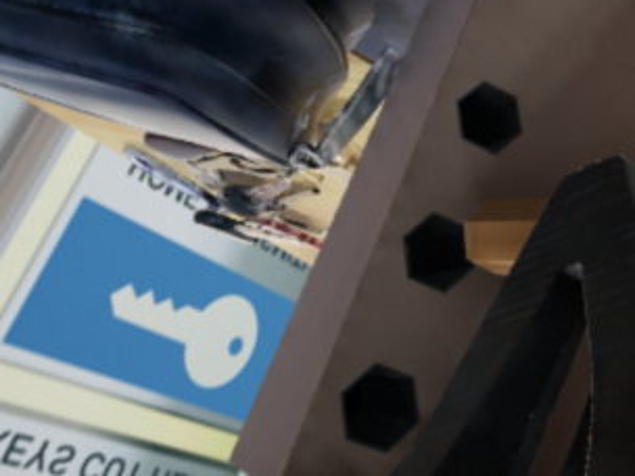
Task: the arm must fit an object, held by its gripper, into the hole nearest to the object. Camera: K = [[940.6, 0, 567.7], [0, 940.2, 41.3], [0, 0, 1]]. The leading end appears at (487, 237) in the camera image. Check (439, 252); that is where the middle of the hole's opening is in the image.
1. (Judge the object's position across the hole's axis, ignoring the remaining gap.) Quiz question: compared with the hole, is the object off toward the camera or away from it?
Away from it

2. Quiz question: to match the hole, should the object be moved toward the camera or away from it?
Toward it

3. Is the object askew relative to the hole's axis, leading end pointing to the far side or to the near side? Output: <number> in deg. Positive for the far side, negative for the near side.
-10

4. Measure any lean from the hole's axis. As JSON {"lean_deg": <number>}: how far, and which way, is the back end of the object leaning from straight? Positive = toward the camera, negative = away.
{"lean_deg": -10}

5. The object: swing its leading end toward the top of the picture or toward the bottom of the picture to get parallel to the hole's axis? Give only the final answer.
Down

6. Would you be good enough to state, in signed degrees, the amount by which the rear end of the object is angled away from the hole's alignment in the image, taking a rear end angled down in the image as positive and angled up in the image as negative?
+7°

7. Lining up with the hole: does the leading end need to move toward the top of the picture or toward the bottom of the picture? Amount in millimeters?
Down, 0.5 mm

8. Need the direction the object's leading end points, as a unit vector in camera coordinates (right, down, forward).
[-0.62, 0.16, 0.77]

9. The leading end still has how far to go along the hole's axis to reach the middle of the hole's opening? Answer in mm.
9.2 mm

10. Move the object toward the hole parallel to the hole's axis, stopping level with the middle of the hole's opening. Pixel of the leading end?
(465, 242)

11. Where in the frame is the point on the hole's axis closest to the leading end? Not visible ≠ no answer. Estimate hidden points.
(459, 247)

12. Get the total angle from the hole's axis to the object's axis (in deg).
12 degrees
